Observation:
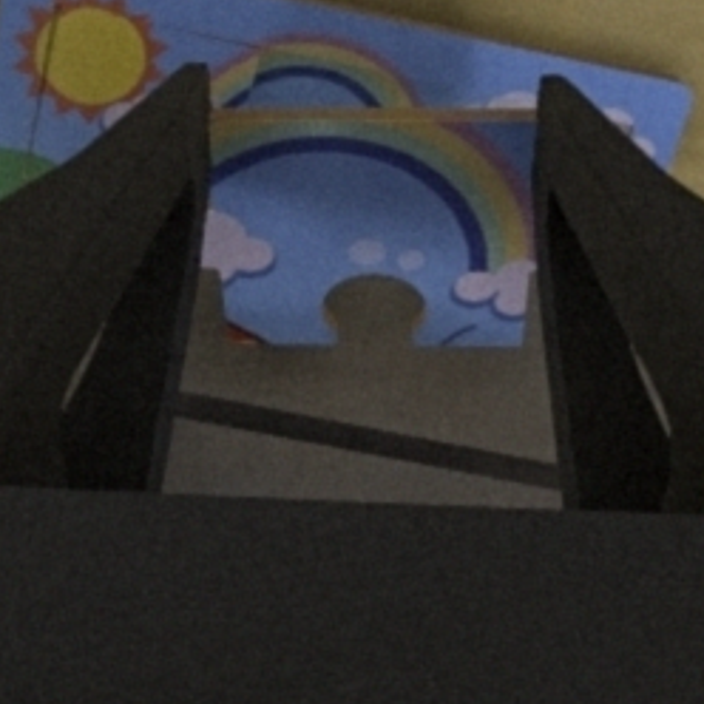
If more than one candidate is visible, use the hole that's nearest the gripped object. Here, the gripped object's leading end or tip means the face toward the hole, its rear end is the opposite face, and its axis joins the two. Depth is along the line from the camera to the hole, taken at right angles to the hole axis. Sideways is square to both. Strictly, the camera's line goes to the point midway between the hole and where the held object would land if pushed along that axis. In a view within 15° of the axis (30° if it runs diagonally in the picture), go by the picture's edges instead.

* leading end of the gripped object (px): (374, 339)
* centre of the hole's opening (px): (351, 437)
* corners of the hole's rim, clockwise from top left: (104, 375), (587, 470), (592, 497), (97, 402)
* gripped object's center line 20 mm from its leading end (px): (373, 241)
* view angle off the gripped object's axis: 40 deg
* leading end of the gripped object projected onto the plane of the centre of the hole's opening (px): (350, 398)
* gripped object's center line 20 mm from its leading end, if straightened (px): (414, 245)
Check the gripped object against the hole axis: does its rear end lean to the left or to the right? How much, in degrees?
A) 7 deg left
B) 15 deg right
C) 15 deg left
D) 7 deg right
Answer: C
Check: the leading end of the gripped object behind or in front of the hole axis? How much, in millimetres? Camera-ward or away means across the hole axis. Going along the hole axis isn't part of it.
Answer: 6.3 mm behind
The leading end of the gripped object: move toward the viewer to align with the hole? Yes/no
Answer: yes
